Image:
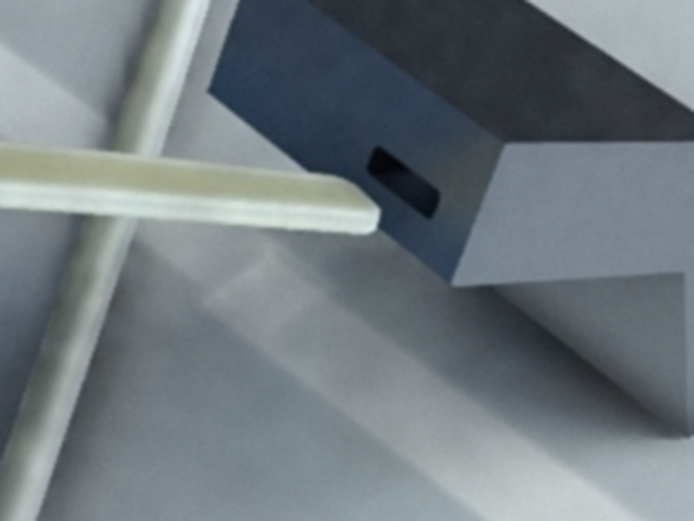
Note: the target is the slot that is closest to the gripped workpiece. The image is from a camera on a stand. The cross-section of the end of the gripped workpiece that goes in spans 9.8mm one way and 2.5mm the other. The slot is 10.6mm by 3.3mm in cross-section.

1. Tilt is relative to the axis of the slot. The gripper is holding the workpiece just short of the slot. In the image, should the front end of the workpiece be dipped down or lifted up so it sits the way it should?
up

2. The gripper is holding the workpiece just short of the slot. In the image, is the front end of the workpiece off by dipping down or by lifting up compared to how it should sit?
down

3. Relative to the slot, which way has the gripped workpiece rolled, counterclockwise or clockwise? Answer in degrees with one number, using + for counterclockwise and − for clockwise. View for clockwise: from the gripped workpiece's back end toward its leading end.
2

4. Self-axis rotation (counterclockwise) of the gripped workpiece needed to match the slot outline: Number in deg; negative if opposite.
-2
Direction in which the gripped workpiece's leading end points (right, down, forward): [0.82, 0.10, 0.56]
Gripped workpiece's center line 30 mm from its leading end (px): (98, 181)
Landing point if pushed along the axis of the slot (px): (395, 205)

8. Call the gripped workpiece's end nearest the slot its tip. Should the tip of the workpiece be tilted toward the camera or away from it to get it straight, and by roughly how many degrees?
Away from the camera, 10°
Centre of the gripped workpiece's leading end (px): (365, 206)
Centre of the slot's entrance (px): (403, 182)

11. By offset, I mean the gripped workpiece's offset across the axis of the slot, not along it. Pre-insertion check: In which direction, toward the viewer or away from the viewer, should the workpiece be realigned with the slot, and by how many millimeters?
Toward the viewer, 1.2 mm

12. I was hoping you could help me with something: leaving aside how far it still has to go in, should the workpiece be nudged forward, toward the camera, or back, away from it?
forward
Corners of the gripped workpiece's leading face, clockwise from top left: (349, 175), (390, 214), (382, 237), (342, 198)
